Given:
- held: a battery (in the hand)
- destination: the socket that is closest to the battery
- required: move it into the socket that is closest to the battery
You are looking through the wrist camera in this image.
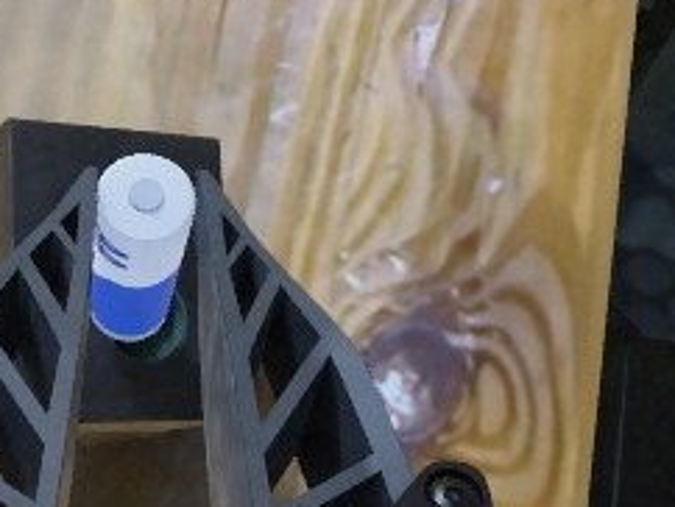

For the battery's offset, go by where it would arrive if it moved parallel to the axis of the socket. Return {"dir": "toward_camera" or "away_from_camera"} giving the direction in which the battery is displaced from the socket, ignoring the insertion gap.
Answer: {"dir": "toward_camera"}

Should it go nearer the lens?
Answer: No

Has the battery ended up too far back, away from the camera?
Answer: No

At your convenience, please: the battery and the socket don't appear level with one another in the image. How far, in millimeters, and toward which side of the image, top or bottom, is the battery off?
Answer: Toward the top, 3.6 mm

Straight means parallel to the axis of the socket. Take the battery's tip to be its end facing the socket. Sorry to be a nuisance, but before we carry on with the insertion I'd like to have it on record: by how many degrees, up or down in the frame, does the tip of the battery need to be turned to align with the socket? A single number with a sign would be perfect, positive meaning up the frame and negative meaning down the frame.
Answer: +15°

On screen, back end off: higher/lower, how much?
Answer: Higher, 15°

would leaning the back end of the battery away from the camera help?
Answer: yes

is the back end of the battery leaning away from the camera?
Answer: no

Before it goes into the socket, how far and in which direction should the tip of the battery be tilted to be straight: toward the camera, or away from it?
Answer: 15° toward the camera
